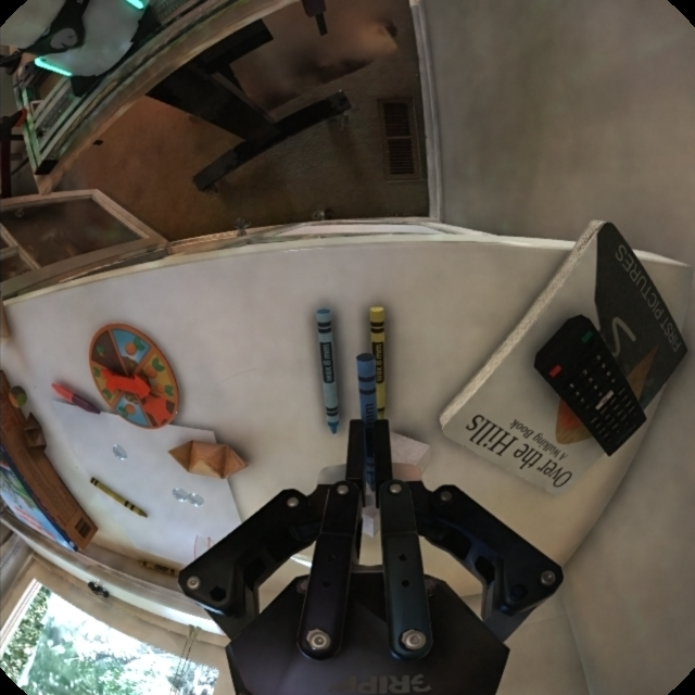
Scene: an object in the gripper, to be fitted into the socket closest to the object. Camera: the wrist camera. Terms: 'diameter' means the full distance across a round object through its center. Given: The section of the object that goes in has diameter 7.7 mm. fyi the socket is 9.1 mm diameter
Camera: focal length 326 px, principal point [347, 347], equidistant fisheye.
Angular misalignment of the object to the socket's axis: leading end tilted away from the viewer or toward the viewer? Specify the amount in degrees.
0 degrees

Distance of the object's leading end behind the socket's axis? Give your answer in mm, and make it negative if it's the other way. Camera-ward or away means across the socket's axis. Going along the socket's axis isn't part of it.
+4.3

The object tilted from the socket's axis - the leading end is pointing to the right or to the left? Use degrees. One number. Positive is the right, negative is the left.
+1
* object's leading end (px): [373, 490]
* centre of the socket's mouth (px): [367, 500]
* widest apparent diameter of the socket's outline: 16 px
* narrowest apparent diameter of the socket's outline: 12 px
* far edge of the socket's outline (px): [366, 494]
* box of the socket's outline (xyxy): [359, 494, 375, 506]
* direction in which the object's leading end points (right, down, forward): [0.08, 0.91, 0.41]
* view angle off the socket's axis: 39 degrees
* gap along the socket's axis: 3.7 mm
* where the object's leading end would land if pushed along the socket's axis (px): [373, 494]
